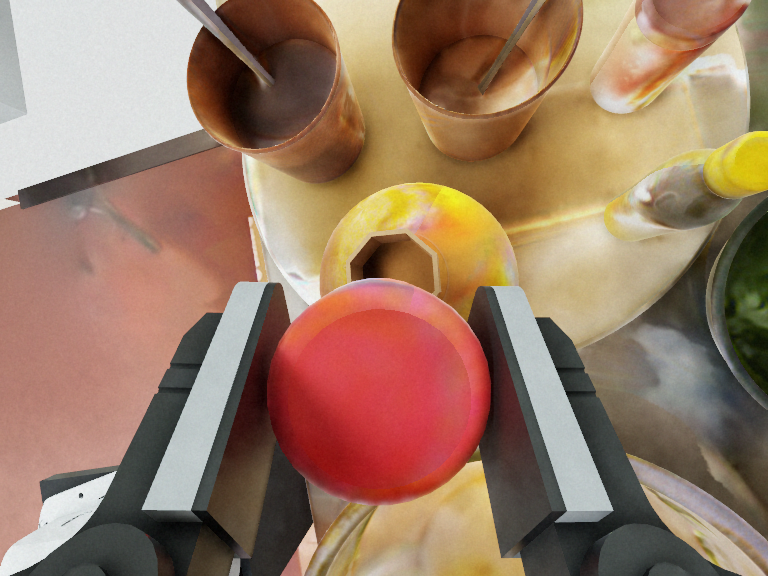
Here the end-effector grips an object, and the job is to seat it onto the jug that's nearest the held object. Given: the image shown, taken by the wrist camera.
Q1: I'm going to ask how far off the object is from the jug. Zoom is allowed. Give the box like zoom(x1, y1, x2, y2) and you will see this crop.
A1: zoom(190, 150, 580, 540)
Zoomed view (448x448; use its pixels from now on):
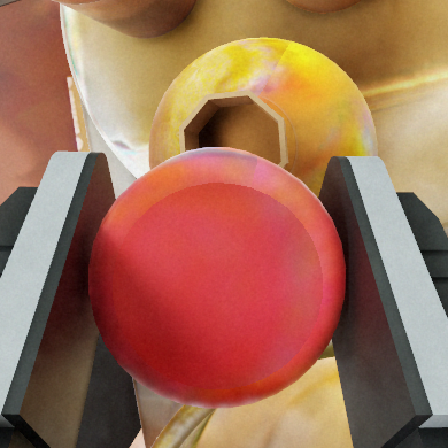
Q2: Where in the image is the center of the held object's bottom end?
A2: (216, 244)
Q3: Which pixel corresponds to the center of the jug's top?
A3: (231, 145)
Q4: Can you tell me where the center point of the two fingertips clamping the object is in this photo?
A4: (217, 219)
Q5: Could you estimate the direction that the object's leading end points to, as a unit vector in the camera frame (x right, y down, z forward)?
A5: [-0.03, -0.06, 1.00]
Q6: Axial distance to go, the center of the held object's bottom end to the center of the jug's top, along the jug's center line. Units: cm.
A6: Unclear when looking along the axis: about 2.5 to 3.8 cm. A side view would settle it.
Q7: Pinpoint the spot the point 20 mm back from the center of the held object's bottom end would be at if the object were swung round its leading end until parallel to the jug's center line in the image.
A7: (186, 271)
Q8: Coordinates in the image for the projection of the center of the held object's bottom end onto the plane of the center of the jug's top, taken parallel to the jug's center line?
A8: (243, 220)
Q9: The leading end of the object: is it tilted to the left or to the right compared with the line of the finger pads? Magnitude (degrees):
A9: 0°
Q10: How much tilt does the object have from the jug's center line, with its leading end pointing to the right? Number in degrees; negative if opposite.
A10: -12
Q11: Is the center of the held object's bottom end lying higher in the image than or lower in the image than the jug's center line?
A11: lower
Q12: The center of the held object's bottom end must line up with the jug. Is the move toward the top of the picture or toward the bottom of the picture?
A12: up
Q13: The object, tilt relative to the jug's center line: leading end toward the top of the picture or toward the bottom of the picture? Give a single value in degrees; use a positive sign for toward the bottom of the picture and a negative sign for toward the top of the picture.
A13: -4
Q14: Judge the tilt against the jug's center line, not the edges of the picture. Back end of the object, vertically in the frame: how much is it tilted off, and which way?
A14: 4°, down
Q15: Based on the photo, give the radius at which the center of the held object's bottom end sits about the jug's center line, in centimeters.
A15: 2.0 cm
